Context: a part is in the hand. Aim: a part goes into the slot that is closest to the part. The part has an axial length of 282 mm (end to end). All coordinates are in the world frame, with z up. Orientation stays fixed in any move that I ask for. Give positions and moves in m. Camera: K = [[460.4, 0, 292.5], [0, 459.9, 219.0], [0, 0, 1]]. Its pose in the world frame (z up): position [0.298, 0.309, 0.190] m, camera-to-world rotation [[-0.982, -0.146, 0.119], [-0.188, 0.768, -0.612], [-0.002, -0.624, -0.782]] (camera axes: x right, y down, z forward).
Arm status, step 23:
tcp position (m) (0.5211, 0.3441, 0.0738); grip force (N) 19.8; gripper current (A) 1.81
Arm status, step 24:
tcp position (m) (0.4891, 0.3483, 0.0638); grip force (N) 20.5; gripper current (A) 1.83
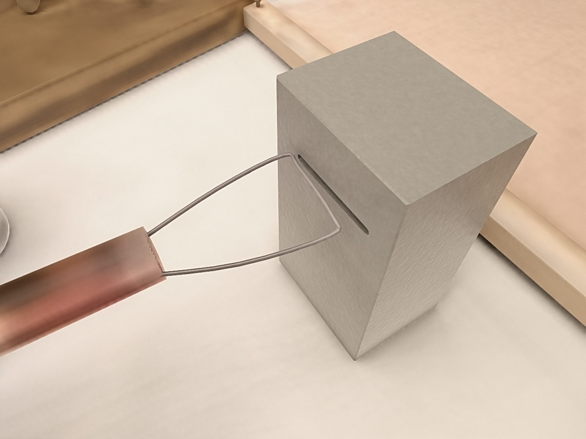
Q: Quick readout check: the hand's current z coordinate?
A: 0.0638
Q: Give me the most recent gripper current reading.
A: 1.83 A
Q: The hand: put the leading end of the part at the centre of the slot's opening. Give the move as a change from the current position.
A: (-0.0045, 0.0007, -0.0010)
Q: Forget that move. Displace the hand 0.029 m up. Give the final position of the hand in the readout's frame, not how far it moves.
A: (0.4891, 0.3483, 0.0928)
